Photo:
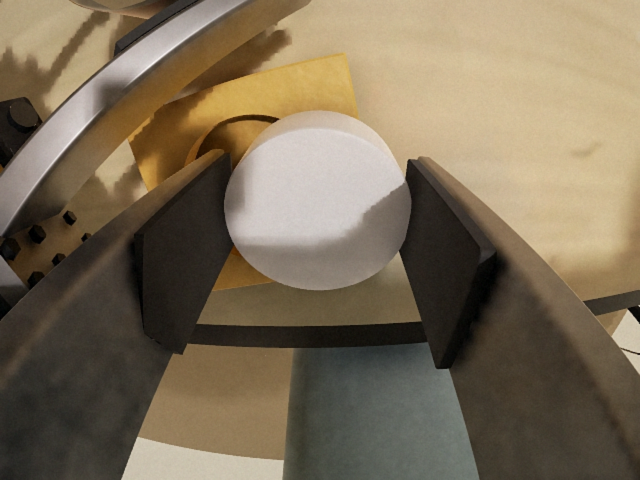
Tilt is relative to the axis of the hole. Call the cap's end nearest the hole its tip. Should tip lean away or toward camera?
away
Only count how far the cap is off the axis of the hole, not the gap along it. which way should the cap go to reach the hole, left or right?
left
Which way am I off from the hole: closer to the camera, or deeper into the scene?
Closer to the camera.
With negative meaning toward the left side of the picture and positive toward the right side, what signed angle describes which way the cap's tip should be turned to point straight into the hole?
+2°
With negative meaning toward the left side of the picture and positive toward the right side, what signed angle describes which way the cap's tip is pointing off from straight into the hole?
-2°
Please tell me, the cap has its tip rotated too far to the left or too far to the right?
Too far to the left.
